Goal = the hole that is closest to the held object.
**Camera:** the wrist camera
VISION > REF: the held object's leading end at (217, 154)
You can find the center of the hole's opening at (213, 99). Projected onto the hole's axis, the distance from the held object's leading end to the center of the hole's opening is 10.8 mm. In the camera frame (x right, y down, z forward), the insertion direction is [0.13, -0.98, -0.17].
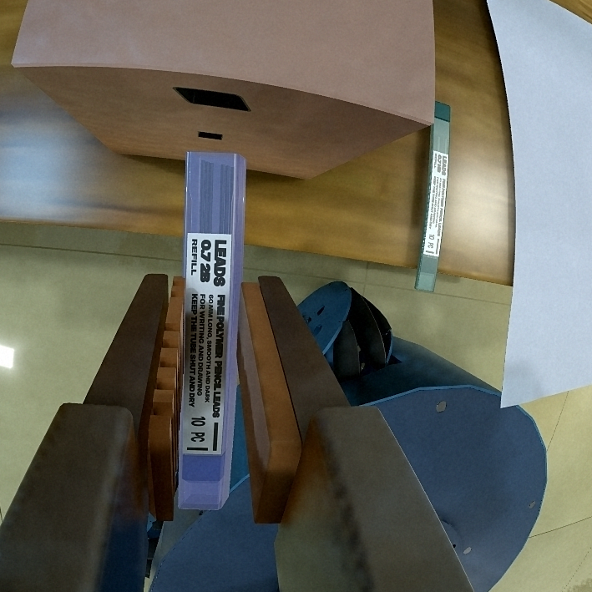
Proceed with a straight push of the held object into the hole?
Not yet. Swing the held object's rear end 6° left, pivoting on its leading end. Move the held object 1.9 mm left and 2.1 mm away from the camera. Then slide it straight in.

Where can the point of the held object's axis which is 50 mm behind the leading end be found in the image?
(207, 427)

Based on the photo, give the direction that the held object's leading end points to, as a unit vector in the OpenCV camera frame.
[0.03, -0.99, -0.16]

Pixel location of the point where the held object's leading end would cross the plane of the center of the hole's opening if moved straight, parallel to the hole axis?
(225, 97)

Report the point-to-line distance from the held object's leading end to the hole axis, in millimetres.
2.9 mm
